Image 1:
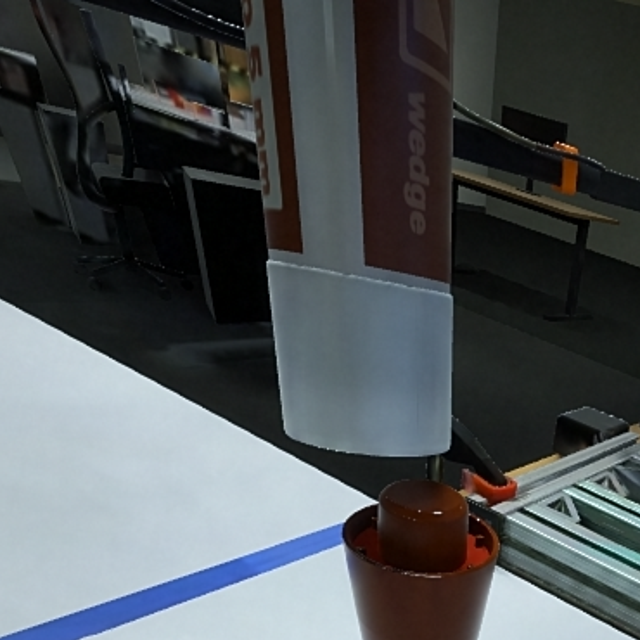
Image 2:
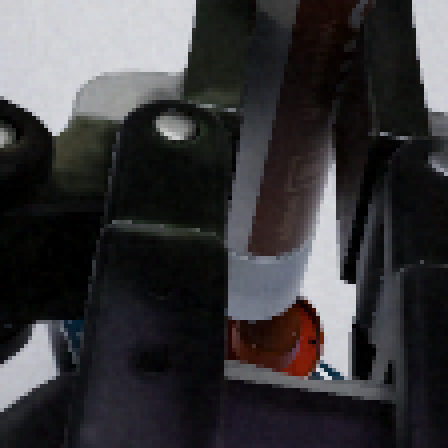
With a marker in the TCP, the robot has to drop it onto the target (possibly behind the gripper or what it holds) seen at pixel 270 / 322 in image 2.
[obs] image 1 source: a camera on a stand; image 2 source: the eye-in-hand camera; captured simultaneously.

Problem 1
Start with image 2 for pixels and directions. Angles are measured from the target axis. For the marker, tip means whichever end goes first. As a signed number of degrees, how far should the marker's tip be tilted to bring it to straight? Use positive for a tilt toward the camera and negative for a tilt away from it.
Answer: -11°
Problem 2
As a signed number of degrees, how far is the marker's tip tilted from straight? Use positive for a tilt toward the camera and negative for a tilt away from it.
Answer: +11°
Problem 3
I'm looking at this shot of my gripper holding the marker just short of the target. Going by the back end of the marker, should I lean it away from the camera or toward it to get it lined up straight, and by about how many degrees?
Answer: Toward the camera, 11°
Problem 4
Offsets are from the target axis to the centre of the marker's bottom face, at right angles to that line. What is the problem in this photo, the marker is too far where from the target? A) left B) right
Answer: A
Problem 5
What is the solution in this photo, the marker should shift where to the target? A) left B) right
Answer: B
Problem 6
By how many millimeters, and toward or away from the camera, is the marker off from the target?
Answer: 5.7 mm away from the camera.
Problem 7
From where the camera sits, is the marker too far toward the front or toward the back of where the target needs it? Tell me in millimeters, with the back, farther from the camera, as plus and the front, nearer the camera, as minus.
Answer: +5.7 mm
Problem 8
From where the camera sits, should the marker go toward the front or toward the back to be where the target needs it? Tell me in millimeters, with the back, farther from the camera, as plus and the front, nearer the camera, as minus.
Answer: -5.7 mm
